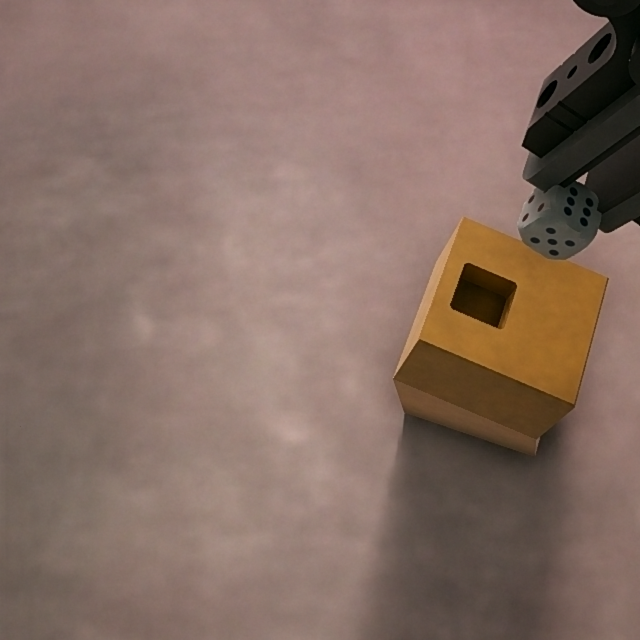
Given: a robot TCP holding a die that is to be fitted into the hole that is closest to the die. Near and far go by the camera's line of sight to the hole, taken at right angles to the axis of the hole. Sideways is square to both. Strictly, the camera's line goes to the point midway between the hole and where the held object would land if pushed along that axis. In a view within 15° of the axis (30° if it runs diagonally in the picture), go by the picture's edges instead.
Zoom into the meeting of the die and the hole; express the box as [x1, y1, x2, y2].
[420, 130, 620, 330]
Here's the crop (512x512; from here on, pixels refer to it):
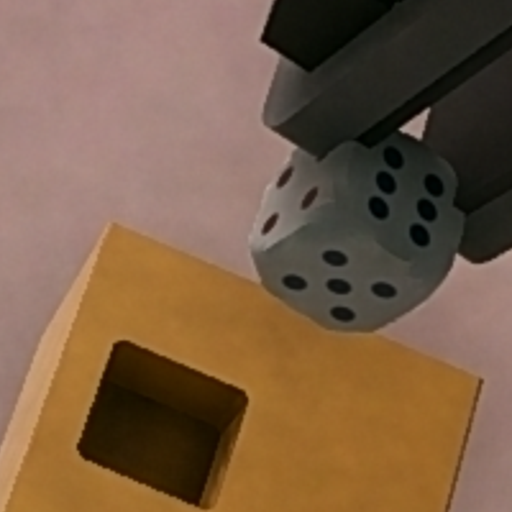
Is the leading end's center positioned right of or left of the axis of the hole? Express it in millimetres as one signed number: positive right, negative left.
1.5
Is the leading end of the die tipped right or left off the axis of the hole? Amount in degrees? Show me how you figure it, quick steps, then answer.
Leading end at (309, 256)
10 mm back along its center line: (386, 208)
If it were straight, that would be at (357, 193)
The difference has a component of 33.0 px right
At about 12.59 px/mm, that's 33.0 / 12.59 = 2.6 mm
Its back end leans asin(2.6 / 10) = 15° that way, so its leading end points left
So: 15 degrees left
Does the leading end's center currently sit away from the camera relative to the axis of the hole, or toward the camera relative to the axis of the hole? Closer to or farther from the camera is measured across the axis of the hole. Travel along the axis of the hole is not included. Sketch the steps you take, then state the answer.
Leading end at (309, 256), hole at (164, 423)
Gap along the axis ≈ 24.9 mm
Pushed straight in, it lands at (207, 393)
Its miss has a component of 50.3 px away from the camera
Scale that way ≈ 9.06 px/mm
Offset = 50.3 / 9.06 = 5.6 mm
So: away
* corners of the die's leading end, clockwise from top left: (269, 161), (383, 237), (350, 352), (231, 276)
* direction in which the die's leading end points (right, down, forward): [-0.42, 0.31, 0.85]
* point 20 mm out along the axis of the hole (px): (241, 317)
